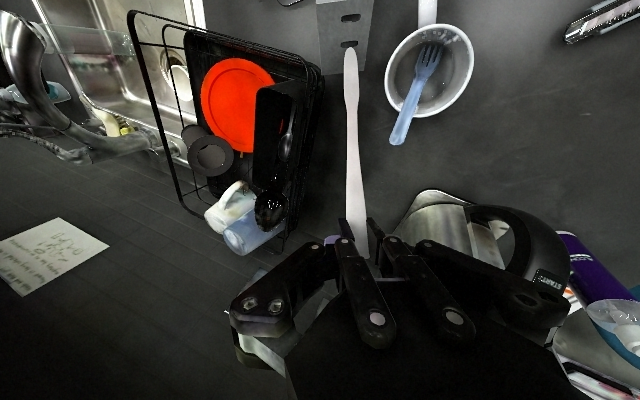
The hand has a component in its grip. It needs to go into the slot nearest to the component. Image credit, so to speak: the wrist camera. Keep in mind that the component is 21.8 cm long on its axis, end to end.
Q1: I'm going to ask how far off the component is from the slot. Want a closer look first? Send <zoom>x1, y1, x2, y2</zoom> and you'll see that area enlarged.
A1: <zoom>310, 0, 410, 100</zoom>
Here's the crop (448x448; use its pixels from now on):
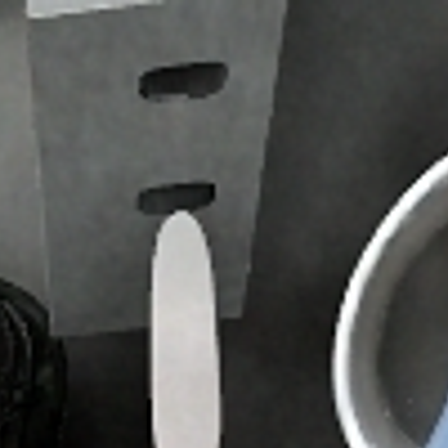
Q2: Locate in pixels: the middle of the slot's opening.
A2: [175, 199]
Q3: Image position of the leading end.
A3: [180, 214]
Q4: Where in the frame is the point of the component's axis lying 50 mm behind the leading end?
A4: [186, 378]
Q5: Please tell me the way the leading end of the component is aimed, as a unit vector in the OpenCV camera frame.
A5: [0.02, -0.96, 0.29]
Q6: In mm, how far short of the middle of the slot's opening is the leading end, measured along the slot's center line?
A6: 15.8 mm
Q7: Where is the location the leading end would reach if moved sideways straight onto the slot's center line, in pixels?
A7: [182, 243]
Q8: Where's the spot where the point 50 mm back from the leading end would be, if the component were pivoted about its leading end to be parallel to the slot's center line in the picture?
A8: [205, 369]
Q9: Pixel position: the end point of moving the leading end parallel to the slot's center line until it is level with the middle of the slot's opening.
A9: [173, 170]
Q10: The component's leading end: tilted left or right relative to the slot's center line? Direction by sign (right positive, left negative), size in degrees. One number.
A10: 5
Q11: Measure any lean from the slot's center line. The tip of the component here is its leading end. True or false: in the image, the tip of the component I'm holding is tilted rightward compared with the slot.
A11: True
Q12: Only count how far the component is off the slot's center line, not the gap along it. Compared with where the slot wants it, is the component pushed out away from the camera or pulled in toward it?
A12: Pulled in
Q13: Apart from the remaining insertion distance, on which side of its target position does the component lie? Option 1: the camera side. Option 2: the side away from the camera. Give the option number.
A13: 1
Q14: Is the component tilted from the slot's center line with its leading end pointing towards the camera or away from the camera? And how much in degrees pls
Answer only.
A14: towards, 1 degree
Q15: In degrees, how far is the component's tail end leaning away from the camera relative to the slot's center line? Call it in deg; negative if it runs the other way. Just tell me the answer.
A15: 1
